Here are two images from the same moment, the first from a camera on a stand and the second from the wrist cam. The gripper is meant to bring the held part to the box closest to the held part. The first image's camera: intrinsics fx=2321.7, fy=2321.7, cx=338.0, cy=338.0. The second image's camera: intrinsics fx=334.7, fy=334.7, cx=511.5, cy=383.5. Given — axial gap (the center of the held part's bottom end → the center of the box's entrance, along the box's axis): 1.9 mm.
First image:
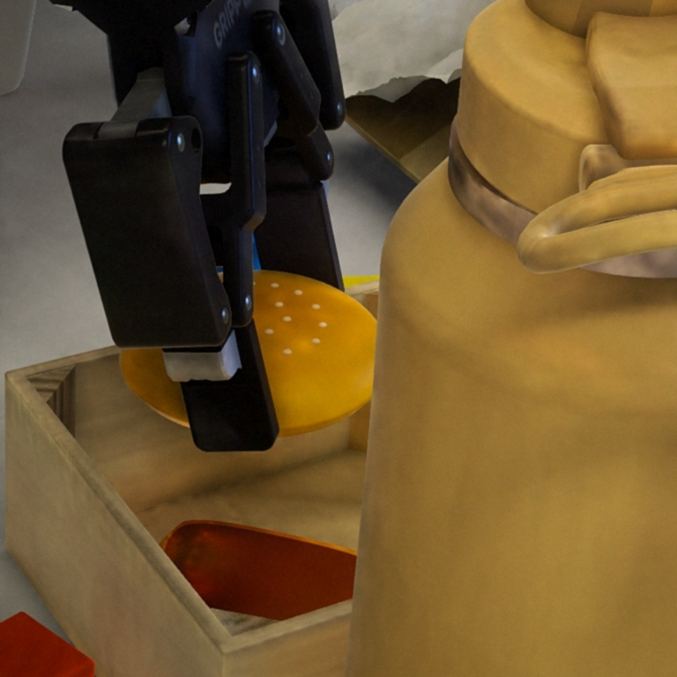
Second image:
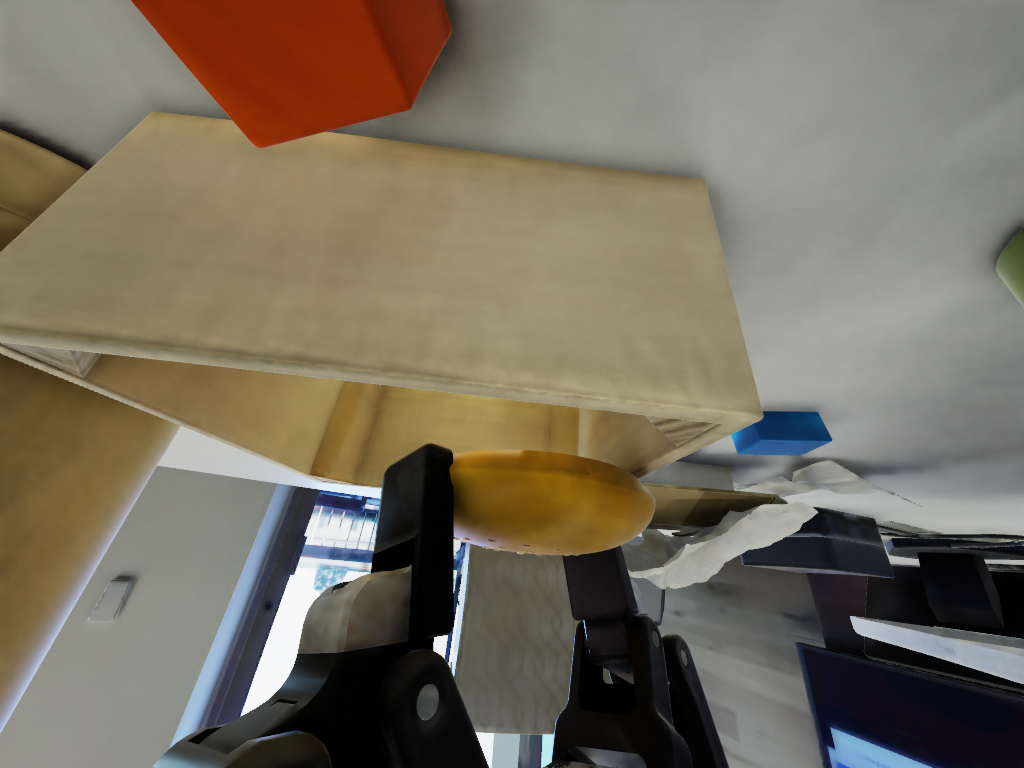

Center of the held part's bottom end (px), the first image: [254, 372]
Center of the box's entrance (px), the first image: [328, 438]
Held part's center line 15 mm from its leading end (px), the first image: [256, 326]
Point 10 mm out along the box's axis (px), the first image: [331, 407]
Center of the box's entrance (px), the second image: [426, 466]
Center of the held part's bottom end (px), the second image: [529, 480]
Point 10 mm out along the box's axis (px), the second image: [420, 497]
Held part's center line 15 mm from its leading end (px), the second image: [526, 531]
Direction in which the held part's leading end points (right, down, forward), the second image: [0.08, -0.89, 0.46]
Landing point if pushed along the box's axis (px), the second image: [529, 474]
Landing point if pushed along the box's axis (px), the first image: [254, 378]
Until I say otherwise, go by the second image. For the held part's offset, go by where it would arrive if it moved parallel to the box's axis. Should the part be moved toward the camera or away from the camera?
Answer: away from the camera
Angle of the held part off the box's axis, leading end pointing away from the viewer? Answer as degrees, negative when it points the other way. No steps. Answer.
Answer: 0
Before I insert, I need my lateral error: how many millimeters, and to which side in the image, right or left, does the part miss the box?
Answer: 33.6 mm, right
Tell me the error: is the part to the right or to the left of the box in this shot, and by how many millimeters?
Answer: To the right, 33.6 millimeters
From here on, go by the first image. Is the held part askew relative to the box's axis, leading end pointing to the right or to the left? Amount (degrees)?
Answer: Right, 1°
